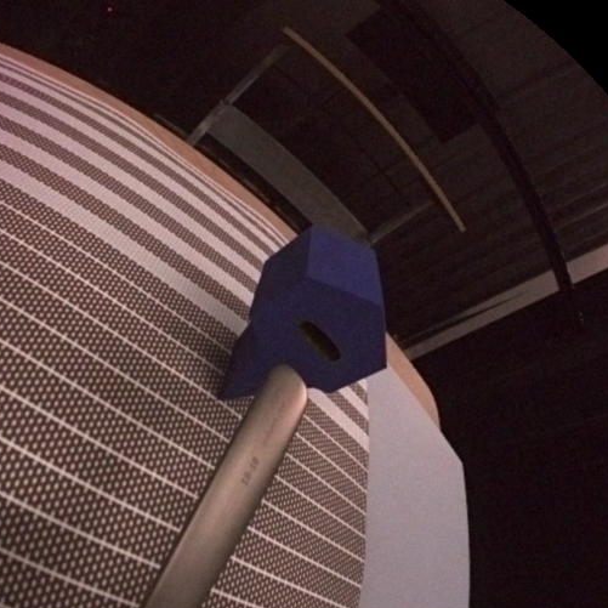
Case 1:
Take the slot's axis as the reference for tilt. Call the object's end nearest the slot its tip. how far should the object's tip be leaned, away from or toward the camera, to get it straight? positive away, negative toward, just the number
-5°
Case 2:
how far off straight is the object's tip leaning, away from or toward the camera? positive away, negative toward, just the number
+5°
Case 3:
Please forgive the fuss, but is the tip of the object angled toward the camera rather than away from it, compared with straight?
No
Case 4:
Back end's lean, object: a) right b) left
b
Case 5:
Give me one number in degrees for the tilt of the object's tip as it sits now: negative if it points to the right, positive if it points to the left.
-11°
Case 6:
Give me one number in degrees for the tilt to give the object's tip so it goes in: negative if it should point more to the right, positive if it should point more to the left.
+11°
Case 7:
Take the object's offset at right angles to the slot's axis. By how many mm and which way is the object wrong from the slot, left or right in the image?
5.4 mm left
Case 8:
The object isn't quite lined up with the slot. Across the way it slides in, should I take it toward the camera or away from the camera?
away
